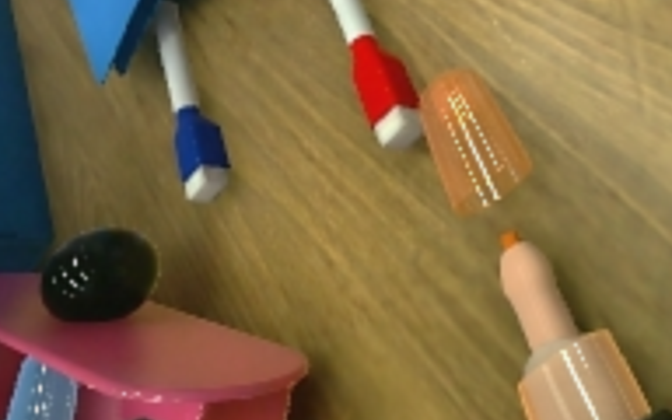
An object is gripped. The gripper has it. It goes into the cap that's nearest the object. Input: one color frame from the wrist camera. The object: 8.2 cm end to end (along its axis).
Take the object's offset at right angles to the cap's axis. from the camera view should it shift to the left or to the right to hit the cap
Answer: to the right
